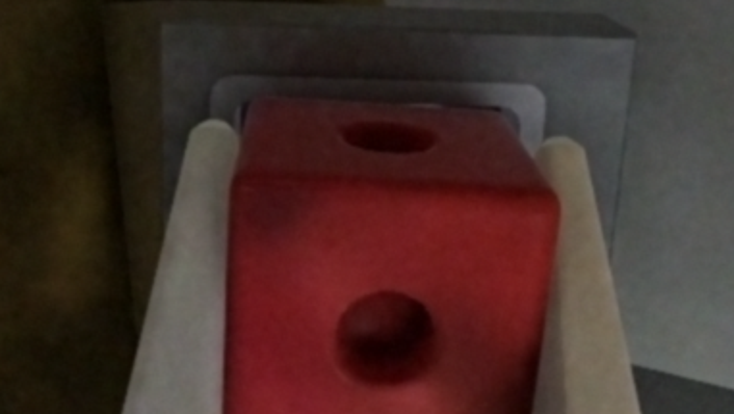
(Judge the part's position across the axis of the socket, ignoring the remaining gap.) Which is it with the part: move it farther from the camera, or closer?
Move it farther from the camera, 3 mm.
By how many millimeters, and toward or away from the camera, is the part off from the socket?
3 mm toward the camera.
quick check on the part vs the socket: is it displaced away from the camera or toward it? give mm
toward the camera, 3 mm
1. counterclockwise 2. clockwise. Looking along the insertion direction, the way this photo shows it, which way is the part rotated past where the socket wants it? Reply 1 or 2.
2
